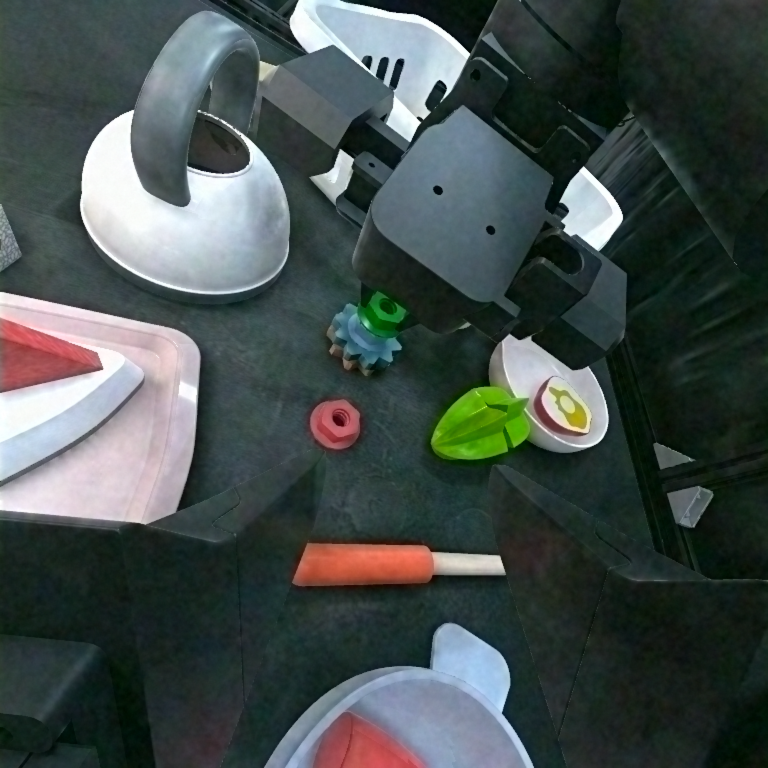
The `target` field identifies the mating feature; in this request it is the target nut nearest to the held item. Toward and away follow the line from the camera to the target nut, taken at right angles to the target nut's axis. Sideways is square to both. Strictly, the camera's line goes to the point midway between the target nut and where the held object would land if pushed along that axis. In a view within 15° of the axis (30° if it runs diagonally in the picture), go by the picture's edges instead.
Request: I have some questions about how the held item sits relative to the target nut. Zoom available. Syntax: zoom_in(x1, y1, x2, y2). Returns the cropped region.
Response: zoom_in(350, 290, 450, 390)
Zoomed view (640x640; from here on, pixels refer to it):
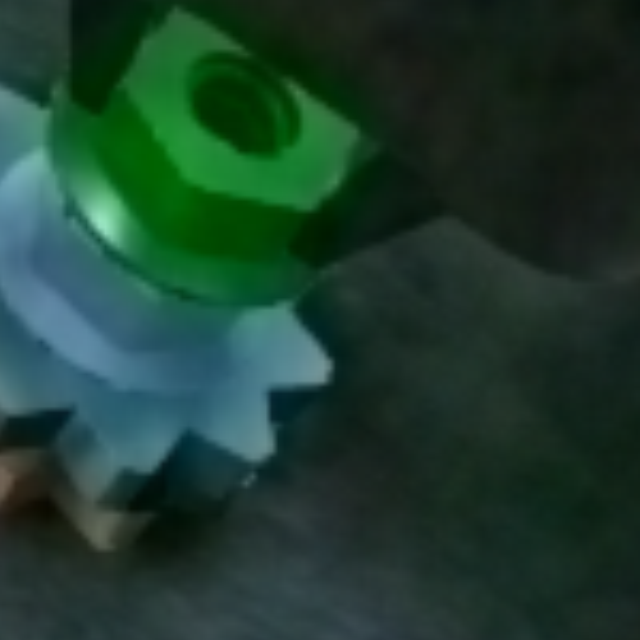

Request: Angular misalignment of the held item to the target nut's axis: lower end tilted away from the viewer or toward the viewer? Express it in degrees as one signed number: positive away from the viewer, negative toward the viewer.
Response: 1.2

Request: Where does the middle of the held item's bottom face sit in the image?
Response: [195, 176]

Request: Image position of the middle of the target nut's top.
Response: [169, 206]

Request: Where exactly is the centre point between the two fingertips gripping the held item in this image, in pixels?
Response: [223, 163]

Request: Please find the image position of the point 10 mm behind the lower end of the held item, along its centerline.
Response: [234, 117]

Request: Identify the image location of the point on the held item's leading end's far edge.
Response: [258, 85]

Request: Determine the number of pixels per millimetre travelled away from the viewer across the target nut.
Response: 6.5

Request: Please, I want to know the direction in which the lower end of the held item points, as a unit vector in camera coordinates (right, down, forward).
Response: [-0.41, 0.45, 0.79]

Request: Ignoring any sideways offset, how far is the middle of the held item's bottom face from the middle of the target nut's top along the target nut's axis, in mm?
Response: 9 mm

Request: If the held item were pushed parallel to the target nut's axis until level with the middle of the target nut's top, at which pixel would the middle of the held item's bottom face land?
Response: [161, 223]

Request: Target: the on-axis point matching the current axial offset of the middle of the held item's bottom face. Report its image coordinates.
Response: [203, 158]
